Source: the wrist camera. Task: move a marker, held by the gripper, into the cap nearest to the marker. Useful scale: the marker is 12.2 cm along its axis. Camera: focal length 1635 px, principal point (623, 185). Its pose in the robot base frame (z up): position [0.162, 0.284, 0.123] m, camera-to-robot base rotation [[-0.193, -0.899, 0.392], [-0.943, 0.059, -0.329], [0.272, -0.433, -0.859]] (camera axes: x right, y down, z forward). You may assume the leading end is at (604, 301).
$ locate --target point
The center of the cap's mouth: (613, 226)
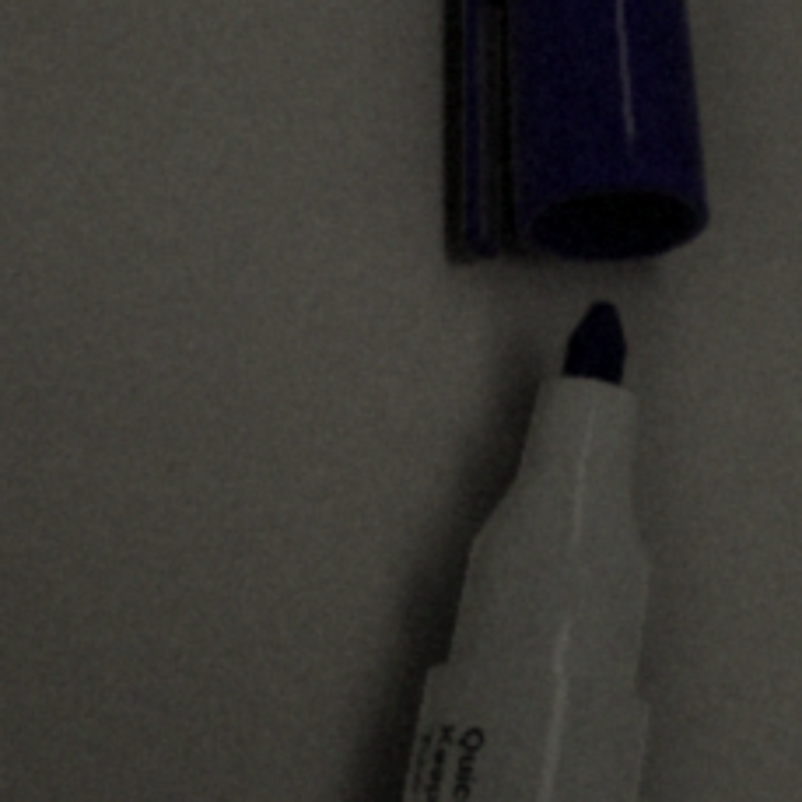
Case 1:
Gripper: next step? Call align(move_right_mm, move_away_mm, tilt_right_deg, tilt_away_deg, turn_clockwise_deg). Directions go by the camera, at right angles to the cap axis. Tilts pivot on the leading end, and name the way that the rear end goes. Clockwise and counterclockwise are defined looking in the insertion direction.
align(1.1, 5.7, 12, 2, 0)
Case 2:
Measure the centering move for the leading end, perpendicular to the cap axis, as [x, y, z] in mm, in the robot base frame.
[-0.3, -2.7, -5.2]
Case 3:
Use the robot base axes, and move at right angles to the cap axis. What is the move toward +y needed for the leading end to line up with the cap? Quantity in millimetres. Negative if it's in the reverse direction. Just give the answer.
-2.7
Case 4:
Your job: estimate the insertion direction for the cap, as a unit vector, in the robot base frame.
[0.99, -0.13, 0.00]
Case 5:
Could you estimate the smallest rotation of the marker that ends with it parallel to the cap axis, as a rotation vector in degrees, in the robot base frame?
[0, 2, 12]
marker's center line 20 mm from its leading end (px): (560, 564)
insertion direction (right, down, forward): [-0.07, -0.90, 0.43]
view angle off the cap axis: 66.0°
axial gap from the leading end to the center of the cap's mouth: 8.6 mm
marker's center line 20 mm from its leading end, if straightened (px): (622, 569)
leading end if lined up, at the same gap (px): (620, 327)
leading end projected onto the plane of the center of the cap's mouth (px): (597, 197)
